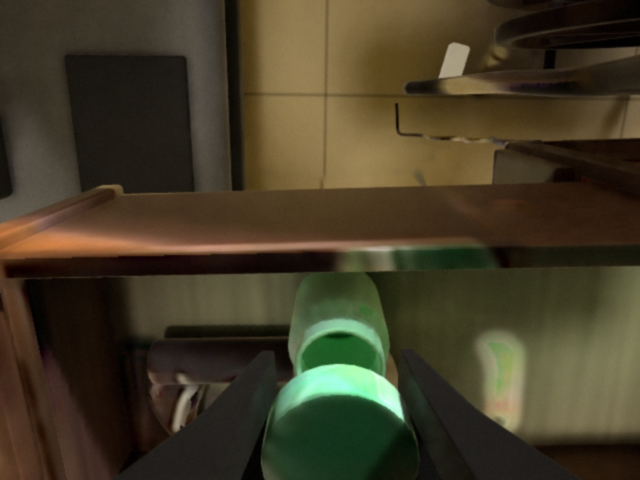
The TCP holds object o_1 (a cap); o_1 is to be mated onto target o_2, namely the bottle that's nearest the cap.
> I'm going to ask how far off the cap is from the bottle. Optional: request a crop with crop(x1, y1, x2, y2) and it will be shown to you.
crop(140, 160, 460, 480)
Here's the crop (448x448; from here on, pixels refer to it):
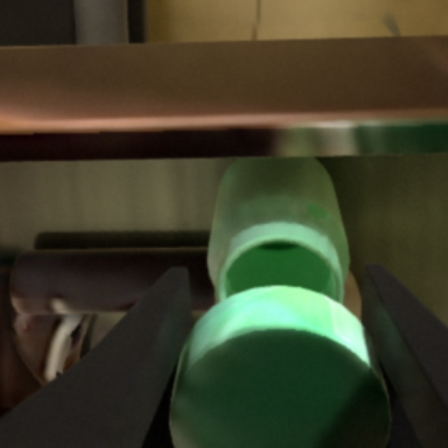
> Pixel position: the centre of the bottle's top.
[279, 295]
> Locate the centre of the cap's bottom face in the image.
[278, 372]
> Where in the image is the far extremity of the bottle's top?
[280, 351]
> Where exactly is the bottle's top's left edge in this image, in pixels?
[213, 296]
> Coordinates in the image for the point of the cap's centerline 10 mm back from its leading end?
[279, 420]
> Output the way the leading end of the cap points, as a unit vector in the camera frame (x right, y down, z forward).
[0.01, -0.27, 0.96]
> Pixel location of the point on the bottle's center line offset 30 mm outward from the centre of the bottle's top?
[282, 403]
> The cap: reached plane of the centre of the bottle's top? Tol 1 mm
no
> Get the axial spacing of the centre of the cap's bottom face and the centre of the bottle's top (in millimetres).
29.7 mm
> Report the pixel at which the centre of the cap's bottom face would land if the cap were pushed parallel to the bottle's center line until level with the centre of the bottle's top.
[275, 271]
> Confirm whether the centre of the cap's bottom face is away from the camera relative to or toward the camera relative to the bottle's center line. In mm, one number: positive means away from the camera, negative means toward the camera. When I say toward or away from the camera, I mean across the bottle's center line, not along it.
-5.1
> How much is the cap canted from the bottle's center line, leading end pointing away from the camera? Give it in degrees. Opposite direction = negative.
+1
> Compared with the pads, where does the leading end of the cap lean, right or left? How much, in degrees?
0 degrees
